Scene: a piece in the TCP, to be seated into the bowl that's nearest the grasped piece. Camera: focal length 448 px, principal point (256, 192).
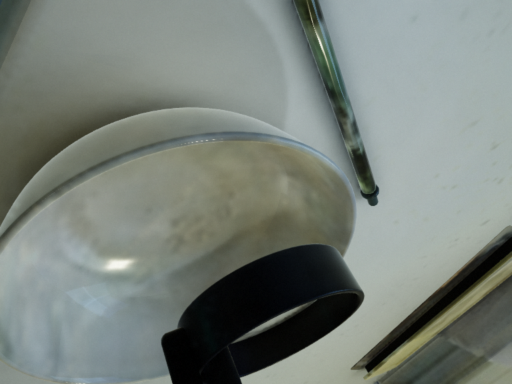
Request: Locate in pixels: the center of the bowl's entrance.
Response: (190, 285)
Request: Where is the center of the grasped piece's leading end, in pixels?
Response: (261, 293)
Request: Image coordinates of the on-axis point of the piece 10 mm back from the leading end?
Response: (276, 325)
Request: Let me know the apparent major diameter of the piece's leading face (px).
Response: 180
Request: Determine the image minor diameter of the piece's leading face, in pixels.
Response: 59
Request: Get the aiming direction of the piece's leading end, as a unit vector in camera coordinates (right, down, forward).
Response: [-0.42, -0.76, 0.50]
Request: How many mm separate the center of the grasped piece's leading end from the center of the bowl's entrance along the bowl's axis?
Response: 33.5 mm
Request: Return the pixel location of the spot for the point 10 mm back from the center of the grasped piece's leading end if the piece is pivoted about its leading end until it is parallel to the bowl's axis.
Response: (275, 323)
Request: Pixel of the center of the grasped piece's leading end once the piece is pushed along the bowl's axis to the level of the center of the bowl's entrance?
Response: (220, 213)
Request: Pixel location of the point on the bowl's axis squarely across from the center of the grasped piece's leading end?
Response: (220, 365)
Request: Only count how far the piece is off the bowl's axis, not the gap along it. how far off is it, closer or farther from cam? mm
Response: closer, 32.1 mm
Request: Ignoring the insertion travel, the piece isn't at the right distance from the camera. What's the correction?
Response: Move it farther from the camera.
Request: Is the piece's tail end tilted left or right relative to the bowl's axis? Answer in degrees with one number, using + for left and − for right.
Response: -0.3
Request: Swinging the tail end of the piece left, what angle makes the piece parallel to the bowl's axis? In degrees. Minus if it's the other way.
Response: 0.3
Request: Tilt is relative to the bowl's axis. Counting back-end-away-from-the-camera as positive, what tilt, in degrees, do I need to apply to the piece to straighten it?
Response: -10.5 degrees
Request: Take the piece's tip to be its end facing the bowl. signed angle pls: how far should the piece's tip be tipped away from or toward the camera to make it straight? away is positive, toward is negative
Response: +10.5°
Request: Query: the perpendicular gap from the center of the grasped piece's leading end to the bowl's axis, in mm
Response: 37.7
